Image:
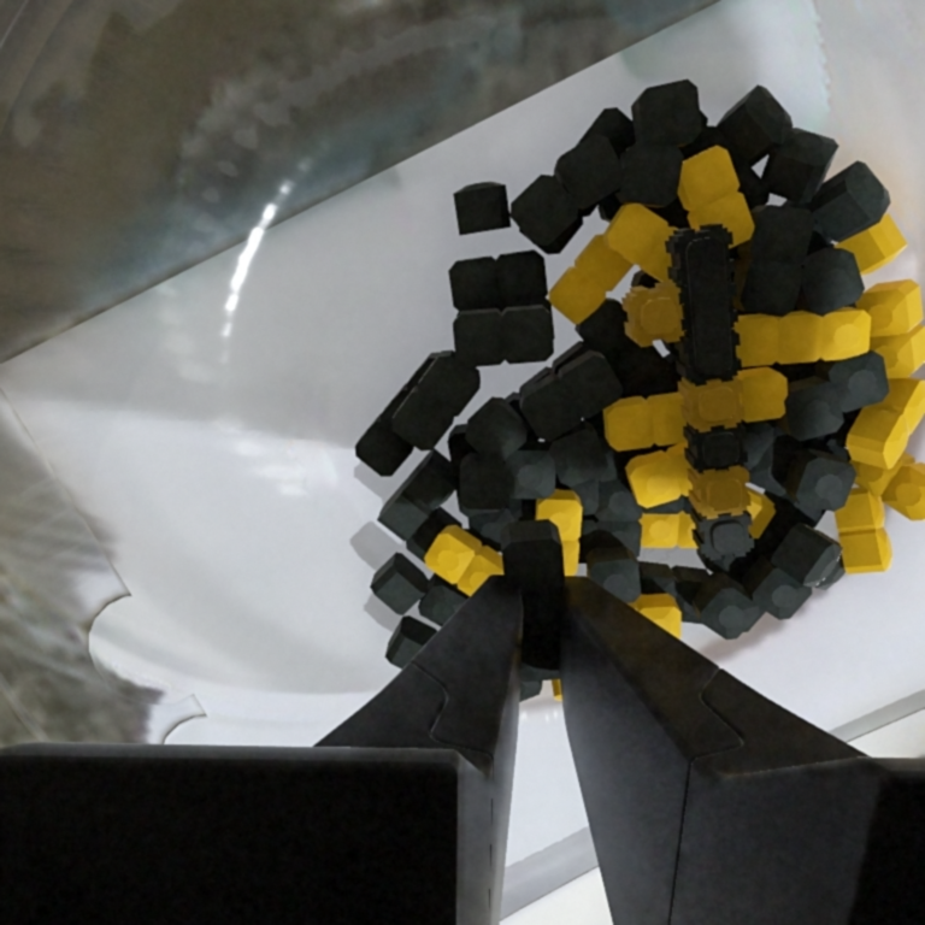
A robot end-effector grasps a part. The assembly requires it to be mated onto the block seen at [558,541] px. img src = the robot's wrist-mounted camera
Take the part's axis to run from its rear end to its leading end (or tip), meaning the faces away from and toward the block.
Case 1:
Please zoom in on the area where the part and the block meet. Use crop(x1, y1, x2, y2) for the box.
crop(430, 460, 690, 720)
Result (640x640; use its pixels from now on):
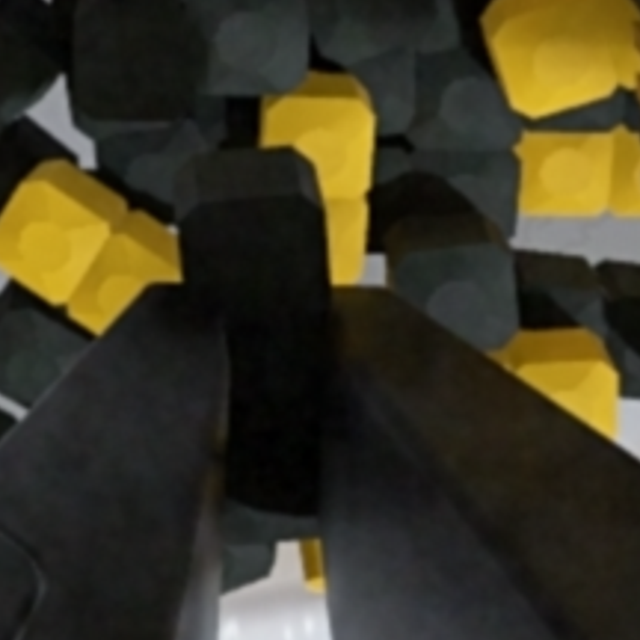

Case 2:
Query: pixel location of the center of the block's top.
[315, 199]

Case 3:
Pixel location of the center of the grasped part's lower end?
[256, 319]

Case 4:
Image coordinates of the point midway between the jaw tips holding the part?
[248, 366]

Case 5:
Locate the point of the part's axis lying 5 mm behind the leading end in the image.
[262, 363]

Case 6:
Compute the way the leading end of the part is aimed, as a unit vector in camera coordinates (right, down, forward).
[0.02, -0.35, 0.94]

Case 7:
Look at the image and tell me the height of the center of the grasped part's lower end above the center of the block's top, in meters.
0.017 m

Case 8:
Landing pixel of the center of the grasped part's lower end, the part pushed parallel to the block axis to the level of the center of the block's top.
[245, 209]

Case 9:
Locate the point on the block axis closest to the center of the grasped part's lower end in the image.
[337, 309]

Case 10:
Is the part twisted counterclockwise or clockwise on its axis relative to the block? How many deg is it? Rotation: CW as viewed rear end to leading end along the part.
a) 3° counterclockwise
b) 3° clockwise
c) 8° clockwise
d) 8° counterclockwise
d

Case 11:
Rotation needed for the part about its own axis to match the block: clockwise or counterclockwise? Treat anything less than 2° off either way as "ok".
Clockwise

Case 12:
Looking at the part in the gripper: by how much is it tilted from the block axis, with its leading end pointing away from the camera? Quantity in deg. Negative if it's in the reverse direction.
-4

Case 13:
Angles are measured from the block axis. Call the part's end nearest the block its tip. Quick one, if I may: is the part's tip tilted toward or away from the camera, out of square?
Toward

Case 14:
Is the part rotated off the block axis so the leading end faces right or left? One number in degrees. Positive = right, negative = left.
-1

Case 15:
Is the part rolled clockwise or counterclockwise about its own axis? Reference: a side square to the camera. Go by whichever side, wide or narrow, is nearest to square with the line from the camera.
Clockwise

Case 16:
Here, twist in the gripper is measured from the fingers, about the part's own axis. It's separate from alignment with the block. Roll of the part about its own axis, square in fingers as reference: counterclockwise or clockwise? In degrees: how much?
Counterclockwise, 7°
